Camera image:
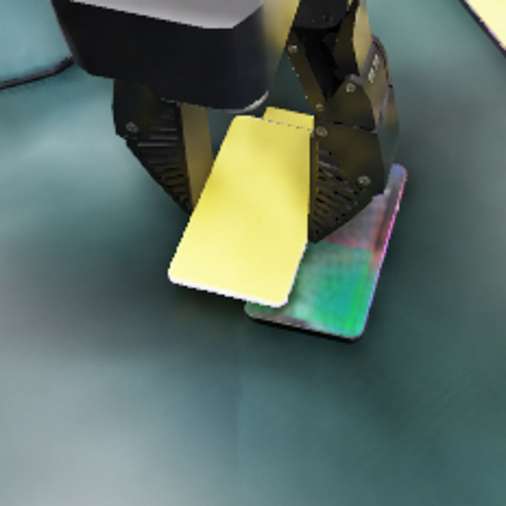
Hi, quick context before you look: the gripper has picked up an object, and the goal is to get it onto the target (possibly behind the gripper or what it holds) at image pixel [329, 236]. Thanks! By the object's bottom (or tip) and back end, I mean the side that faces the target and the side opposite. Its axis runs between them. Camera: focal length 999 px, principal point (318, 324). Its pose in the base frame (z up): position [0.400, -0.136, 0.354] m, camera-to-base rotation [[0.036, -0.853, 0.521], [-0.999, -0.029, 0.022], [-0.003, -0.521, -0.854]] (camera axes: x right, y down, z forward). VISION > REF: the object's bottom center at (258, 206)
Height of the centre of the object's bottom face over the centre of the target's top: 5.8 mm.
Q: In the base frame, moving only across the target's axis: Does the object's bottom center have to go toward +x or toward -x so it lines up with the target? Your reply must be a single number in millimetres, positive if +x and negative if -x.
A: -10.6

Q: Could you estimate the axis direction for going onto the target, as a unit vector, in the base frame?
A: [0.00, 0.00, -1.00]

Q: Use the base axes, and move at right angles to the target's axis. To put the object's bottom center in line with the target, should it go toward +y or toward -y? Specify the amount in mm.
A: 31.1 mm -y

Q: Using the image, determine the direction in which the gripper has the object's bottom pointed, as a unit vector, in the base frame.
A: [-0.01, 0.03, -1.00]

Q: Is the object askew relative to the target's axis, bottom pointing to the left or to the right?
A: Left

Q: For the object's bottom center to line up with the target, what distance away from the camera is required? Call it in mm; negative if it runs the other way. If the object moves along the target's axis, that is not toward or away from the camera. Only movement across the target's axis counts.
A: -13.1

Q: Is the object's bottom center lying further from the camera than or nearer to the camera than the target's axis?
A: Further

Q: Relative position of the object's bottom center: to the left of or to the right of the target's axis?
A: Left
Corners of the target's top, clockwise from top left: (301, 143), (409, 165), (361, 340), (241, 314)
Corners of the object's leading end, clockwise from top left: (235, 115), (342, 138), (284, 309), (164, 280)
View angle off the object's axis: 38°
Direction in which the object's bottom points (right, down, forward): [-0.03, 0.52, 0.85]
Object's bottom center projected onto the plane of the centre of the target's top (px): (259, 214)
